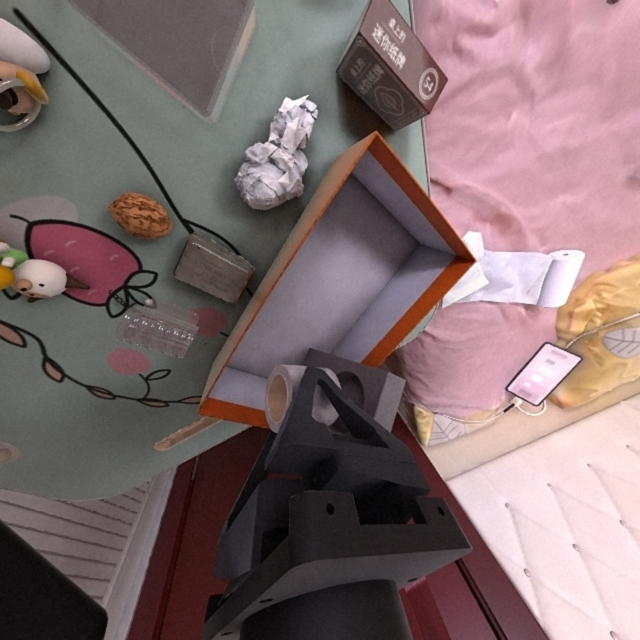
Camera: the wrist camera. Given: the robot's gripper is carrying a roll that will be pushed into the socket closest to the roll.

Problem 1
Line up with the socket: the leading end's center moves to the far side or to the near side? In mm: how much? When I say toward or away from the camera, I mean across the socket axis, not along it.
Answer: near side, 3.3 mm
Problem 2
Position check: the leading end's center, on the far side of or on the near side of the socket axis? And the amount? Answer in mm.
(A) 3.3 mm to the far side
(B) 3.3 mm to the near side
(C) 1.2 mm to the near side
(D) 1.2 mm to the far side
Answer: A
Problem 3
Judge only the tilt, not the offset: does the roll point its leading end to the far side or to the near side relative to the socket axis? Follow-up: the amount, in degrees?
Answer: far side, 2°
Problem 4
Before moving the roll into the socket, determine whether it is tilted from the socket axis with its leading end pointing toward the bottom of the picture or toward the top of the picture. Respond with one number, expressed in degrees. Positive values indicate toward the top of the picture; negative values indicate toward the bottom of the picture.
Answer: +14
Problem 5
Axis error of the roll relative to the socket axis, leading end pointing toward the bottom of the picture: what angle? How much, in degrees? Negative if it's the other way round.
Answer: -14
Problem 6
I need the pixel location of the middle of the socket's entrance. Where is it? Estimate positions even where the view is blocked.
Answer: [341, 400]
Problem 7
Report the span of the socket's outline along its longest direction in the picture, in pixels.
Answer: 64 px
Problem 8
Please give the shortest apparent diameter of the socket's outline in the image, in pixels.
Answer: 41 px
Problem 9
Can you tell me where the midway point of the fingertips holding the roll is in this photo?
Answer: [302, 389]
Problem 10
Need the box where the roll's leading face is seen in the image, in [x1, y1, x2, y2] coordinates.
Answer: [309, 367, 342, 426]
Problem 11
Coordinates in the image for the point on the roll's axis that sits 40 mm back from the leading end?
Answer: [280, 396]
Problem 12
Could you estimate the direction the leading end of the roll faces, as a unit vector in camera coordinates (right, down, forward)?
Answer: [0.80, 0.19, 0.56]
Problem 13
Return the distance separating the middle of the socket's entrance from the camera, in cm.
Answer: 18.8 cm
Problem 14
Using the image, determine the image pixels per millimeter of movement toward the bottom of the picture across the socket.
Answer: 1.2
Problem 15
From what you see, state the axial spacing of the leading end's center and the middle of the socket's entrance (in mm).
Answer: 16.8 mm
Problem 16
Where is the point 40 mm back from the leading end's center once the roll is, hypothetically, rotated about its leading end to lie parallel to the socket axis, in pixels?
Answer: [282, 382]
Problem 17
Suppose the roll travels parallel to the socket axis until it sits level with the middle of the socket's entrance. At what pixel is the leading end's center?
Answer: [338, 400]
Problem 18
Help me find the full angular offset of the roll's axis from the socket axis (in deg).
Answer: 14°
